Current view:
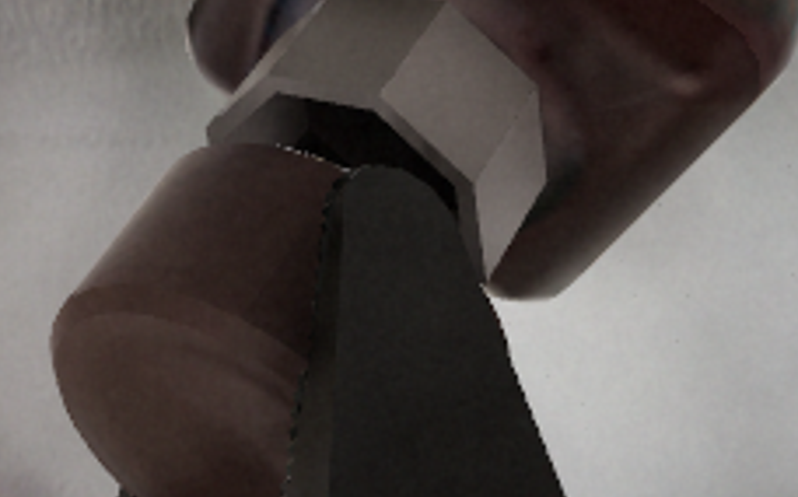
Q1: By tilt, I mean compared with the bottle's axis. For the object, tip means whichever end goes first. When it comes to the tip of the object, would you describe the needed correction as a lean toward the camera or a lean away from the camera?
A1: Away
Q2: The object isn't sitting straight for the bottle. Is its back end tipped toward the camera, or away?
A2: Away
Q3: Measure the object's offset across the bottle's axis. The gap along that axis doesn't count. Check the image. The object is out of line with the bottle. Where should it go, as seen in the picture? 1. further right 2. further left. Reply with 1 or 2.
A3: 2
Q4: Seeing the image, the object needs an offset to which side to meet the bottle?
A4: The left
